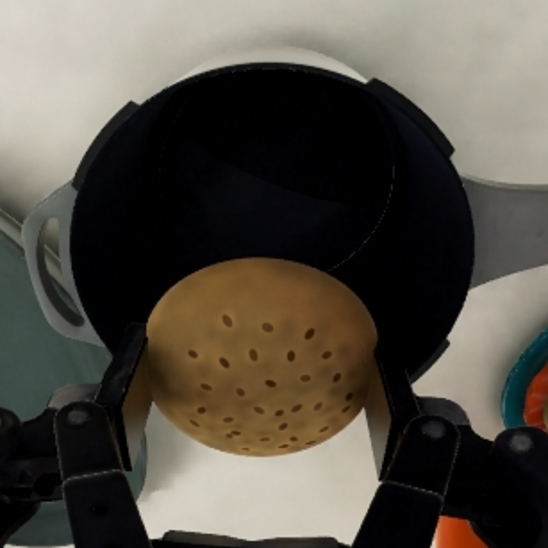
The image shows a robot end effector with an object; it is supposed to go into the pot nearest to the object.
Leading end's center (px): [260, 355]
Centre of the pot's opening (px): [270, 274]
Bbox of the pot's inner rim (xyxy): [75, 68, 469, 420]
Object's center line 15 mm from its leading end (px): [257, 392]
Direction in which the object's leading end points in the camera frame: [0.02, -0.38, 0.92]
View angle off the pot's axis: 29°
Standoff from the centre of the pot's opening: 4.3 mm
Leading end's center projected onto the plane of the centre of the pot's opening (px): [260, 346]
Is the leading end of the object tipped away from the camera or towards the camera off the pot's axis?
Towards
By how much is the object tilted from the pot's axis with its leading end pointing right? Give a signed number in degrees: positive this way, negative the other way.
1
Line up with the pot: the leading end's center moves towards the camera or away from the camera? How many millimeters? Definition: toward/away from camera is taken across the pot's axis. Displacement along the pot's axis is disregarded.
24.6 mm towards
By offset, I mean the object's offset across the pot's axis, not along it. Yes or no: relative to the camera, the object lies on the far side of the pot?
Yes
